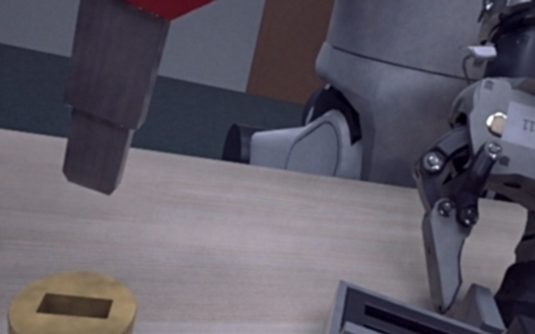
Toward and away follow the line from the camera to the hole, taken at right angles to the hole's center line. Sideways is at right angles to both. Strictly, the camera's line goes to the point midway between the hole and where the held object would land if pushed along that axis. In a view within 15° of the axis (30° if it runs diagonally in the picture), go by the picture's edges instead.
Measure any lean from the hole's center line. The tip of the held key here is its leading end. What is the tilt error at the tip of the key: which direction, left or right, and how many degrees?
Left, 6°
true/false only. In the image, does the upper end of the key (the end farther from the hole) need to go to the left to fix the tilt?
true
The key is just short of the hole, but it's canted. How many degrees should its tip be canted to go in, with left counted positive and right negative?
-6°
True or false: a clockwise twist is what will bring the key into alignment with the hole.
False
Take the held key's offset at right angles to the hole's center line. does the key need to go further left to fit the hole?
yes
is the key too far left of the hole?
no
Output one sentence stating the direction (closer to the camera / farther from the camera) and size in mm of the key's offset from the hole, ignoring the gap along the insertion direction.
The key is 4 mm farther from the camera.
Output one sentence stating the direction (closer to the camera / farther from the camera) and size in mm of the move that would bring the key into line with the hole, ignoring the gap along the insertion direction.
Move it 4 mm closer to the camera.
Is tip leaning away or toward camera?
away
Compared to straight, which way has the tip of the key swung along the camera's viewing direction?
Away from the camera
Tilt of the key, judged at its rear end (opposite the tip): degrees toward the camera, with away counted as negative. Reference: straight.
9°
